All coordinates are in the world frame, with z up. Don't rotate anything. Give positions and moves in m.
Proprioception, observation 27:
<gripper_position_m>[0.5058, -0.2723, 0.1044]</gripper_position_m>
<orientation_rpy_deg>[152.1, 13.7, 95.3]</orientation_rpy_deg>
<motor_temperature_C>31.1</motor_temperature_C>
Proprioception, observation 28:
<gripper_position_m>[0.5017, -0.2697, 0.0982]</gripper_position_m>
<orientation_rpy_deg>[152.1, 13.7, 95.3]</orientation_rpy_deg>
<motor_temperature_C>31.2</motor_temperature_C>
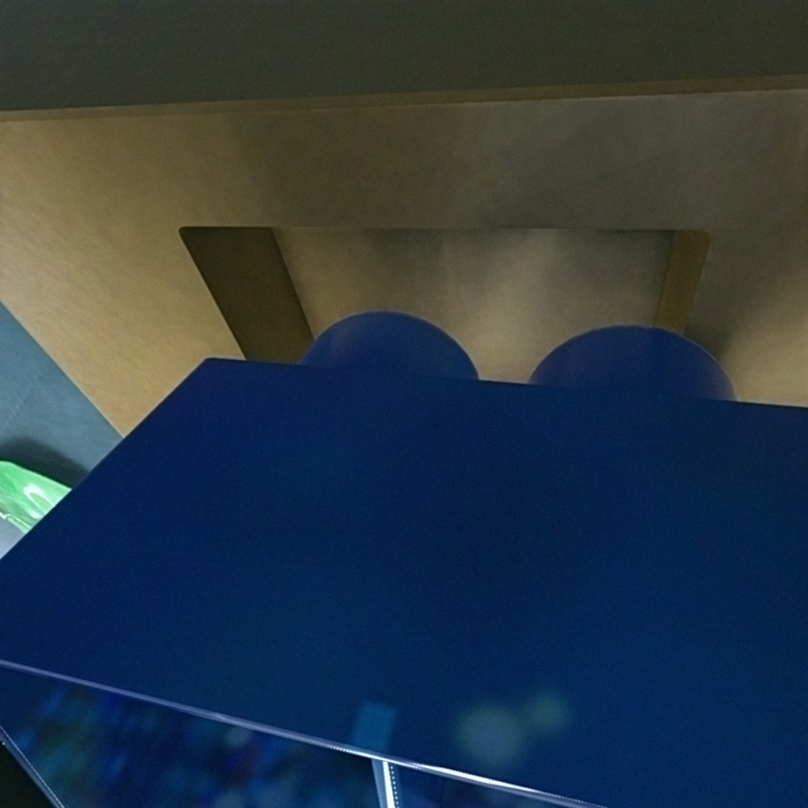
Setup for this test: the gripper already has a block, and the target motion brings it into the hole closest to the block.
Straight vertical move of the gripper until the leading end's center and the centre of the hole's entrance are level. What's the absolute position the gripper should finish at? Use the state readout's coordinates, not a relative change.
[0.5017, -0.2697, 0.0866]
